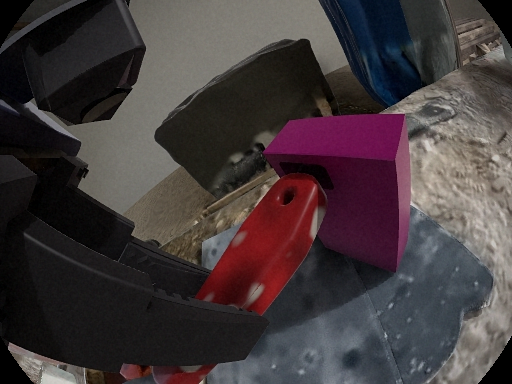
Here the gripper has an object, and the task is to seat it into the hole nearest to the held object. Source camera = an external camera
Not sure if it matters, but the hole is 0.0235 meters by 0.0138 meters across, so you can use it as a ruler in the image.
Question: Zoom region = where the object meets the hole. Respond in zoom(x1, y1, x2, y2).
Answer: zoom(150, 120, 400, 370)
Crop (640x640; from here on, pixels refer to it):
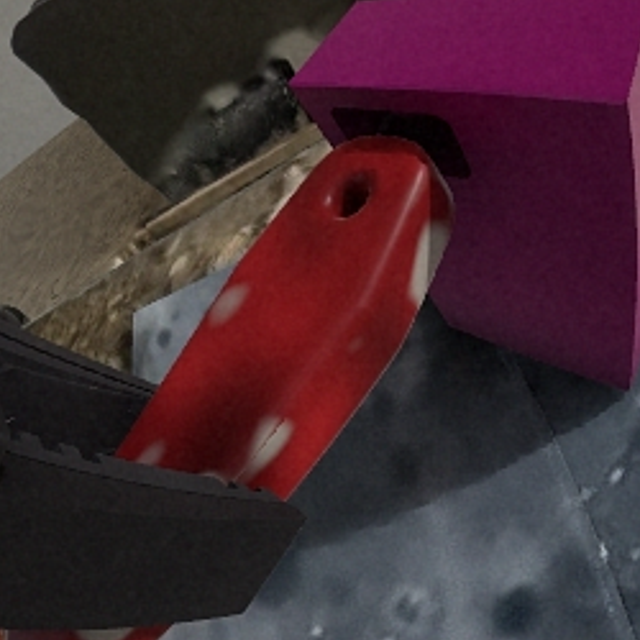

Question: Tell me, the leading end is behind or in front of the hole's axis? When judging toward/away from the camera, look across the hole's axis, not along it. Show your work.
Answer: Leading end at (405, 157), hole at (398, 141)
Gap along the axis ≈ 2.3 mm
Pushed straight in, it lands at (412, 146)
Its miss has a component of 4.1 px toward the viewer
Scale that way ≈ 3.24 px/mm
Offset = 4.1 / 3.24 = 1.3 mm
=> In front

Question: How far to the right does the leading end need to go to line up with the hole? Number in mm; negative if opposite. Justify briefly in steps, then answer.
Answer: Leading end at (405, 157), hole at (398, 141)
Gap along the axis ≈ 2.3 mm
Pushed straight in, it lands at (412, 146)
Its miss has a component of 14.6 px to the right
Scale that way ≈ 6.37 px/mm
Offset = 14.6 / 6.37 = 2.3 mm
=> -2.3

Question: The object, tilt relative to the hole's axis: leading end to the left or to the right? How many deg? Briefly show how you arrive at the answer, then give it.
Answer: Leading end at (405, 157)
50 mm back along its center line: (217, 444)
If it were straight, that would be at (209, 442)
The difference has a component of 7.7 px to the right
At about 7.48 px/mm, that's 7.7 / 7.48 = 1.0 mm
Its back end leans asin(1.0 / 50) = 1° that way, so its leading end points to the left
=> Left, 1°

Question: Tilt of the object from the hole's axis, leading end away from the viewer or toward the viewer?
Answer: Toward

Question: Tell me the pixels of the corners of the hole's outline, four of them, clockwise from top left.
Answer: (325, 106), (446, 115), (475, 180), (361, 161)

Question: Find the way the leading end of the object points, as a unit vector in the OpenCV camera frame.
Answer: [0.56, -0.78, 0.27]

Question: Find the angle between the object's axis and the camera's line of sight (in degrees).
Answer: 63°

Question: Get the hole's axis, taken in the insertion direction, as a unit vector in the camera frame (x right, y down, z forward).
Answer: [0.57, -0.76, 0.32]
